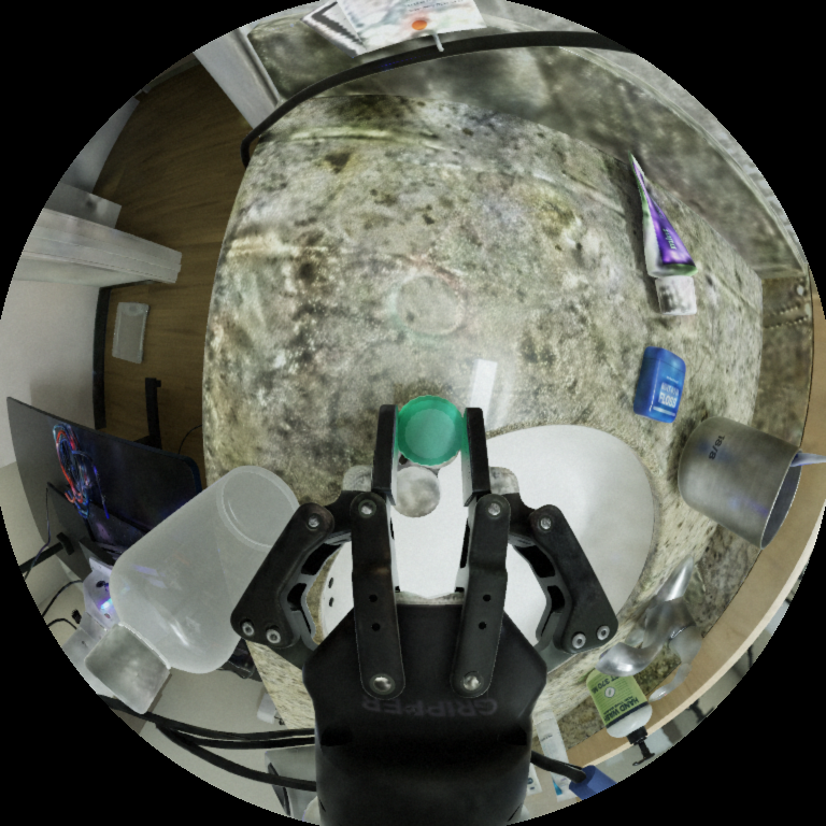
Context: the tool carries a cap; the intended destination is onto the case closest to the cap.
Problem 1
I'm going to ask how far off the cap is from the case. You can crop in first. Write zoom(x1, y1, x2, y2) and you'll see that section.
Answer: zoom(350, 320, 500, 470)
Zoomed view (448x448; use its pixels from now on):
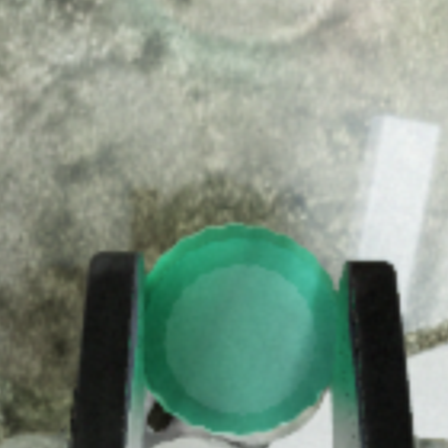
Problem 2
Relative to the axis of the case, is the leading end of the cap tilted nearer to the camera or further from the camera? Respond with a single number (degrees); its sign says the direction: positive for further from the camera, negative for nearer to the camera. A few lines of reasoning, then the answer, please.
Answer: If it were straight, the cap would be seen about 15° from end-on
It's seen about 12° from end-on
Its rear end leans 15 - 12 = 3° nearer to the camera, so its leading end points further from the camera
Answer: 3
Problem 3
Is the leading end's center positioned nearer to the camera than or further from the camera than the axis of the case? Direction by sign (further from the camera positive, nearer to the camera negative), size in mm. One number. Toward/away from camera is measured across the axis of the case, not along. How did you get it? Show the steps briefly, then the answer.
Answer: Leading end at (236, 326), case at (258, 376)
Gap along the axis ≈ 22.8 mm
Pushed straight on, it lands at (228, 294)
Its miss has a component of 87.2 px nearer to the camera
Scale that way ≈ 5.32 px/mm
Offset = 87.2 / 5.32 = 16.4 mm
Answer: -16.4
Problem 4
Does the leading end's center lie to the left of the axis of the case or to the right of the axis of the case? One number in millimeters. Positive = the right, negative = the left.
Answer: -1.3
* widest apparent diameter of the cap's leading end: 207 px
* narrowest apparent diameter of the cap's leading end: 202 px
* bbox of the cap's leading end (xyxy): [132, 221, 339, 426]
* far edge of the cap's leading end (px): (262, 422)
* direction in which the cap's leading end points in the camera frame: [0.00, -0.14, 0.99]
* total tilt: 4°
